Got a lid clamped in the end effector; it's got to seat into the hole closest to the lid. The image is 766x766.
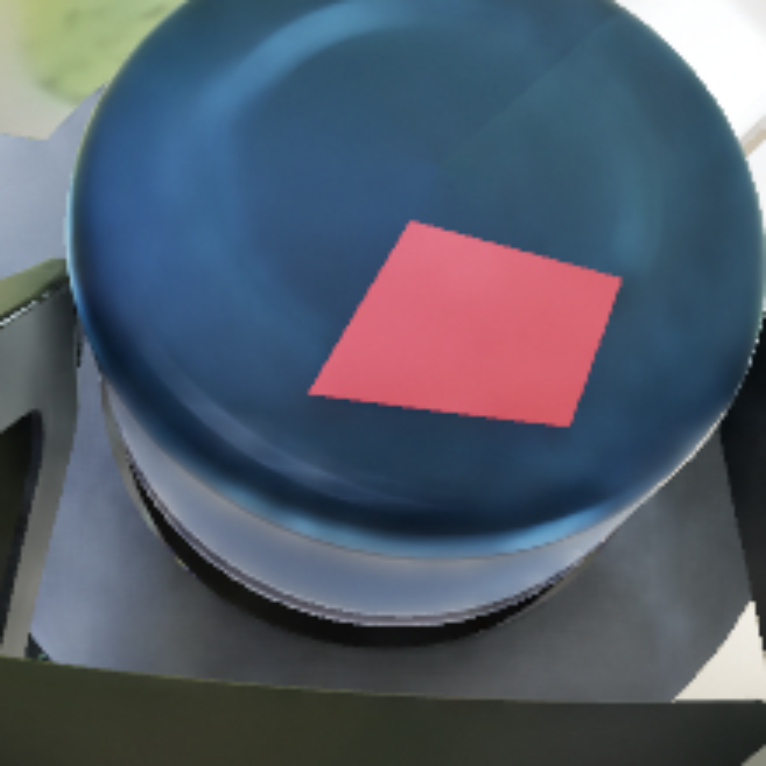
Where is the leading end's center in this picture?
x=391, y=348

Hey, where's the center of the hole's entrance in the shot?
x=385, y=357

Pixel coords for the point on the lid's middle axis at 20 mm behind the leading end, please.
x=411, y=271

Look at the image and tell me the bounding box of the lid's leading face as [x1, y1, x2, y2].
[109, 122, 661, 626]

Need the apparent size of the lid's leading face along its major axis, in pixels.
556

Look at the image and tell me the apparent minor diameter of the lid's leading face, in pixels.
500

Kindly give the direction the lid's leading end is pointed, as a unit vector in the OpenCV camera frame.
[-0.15, 0.47, 0.87]

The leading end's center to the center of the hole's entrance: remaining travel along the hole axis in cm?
0.62 cm

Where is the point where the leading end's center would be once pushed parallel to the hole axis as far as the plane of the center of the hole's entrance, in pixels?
x=389, y=362

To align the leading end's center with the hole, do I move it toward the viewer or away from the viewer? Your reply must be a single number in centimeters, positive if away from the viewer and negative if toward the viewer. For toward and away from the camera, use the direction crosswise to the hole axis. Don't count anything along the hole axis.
0.06

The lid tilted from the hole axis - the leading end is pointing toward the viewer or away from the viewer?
Toward

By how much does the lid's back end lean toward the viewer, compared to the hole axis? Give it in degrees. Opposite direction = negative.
-9

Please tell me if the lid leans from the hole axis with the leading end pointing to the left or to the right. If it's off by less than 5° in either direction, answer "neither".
neither

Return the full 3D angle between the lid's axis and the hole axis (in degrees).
9
